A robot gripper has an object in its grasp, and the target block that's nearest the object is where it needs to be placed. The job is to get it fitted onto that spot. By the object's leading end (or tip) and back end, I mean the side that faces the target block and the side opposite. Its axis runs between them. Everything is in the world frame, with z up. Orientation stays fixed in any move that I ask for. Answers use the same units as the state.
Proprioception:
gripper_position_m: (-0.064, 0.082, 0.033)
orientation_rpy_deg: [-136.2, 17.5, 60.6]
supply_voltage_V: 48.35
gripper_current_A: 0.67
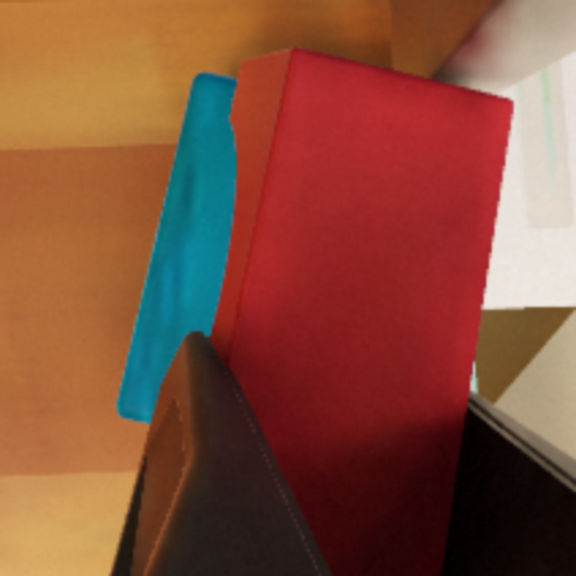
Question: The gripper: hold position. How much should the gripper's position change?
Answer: (0.000, 0.000, 0.000)

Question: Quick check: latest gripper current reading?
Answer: 0.67 A
